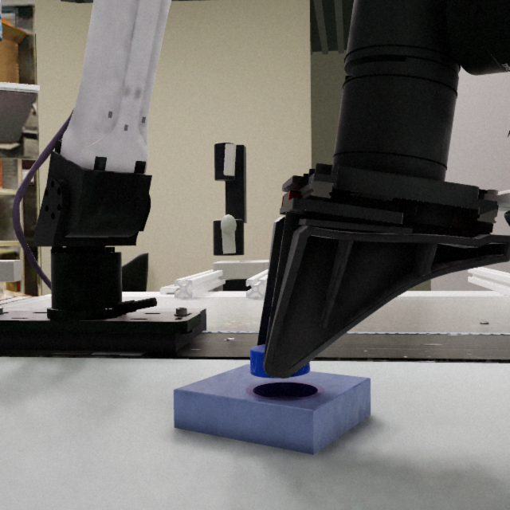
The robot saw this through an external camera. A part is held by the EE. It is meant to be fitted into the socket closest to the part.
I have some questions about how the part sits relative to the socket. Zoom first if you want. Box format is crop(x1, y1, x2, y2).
crop(200, 320, 350, 470)
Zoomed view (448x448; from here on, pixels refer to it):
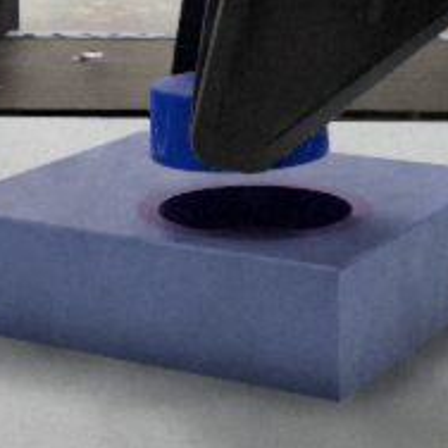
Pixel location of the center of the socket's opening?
(254, 208)
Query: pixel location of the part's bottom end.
(240, 152)
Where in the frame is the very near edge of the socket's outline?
(255, 234)
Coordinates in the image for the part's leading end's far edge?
(240, 134)
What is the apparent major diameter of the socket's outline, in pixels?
194 px
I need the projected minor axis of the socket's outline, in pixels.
49 px
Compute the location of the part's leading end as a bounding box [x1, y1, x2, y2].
[150, 134, 329, 173]
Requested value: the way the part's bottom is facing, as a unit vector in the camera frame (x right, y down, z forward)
[0.05, 1.00, 0.02]
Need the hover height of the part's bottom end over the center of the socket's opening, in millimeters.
9.6 mm
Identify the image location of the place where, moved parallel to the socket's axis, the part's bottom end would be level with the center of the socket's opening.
(240, 208)
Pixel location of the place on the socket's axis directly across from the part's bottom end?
(254, 152)
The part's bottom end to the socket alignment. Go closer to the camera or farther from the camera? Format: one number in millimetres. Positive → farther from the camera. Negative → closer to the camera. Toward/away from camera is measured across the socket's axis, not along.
0.3
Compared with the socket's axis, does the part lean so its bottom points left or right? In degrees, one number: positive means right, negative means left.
2
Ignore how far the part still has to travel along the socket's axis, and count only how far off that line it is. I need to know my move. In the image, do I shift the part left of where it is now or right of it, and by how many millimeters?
Right of it, 2.4 mm
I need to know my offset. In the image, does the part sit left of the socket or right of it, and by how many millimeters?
Left of it, 2.4 mm
